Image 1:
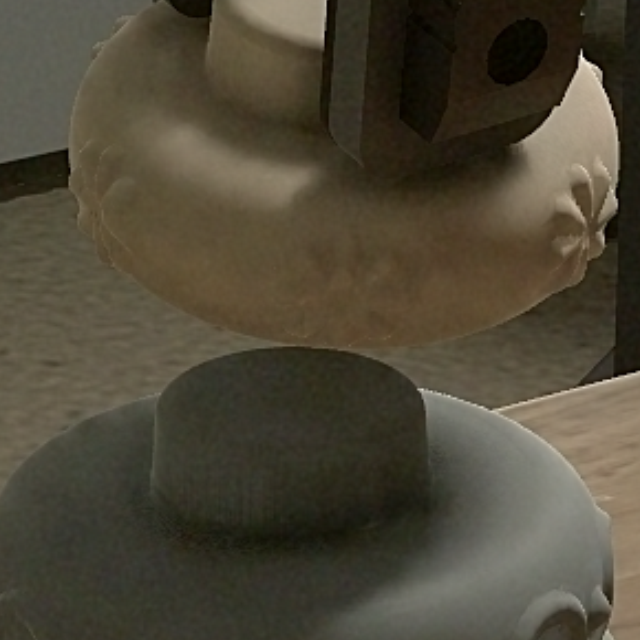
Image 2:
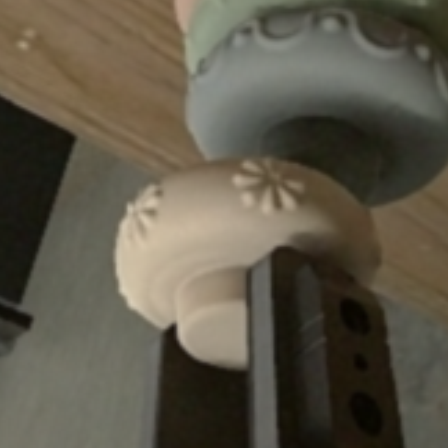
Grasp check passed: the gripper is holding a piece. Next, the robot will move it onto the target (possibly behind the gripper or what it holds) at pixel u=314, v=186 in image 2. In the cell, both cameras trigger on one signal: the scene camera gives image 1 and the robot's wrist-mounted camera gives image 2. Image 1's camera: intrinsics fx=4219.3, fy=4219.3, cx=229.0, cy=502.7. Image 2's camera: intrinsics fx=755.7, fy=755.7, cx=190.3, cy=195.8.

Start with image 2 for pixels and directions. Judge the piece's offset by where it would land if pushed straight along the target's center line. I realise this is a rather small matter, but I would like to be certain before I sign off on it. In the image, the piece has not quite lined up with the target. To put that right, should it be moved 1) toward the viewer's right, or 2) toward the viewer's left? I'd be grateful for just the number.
1

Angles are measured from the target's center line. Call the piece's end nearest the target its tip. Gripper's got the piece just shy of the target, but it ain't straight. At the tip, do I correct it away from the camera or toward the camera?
Toward

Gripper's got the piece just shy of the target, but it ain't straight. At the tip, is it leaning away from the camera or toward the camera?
Away

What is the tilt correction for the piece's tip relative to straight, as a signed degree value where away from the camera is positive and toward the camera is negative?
-7°

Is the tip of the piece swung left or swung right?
It's swung left.

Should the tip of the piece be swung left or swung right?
It should be swung right.

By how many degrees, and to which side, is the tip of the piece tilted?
9° to the left
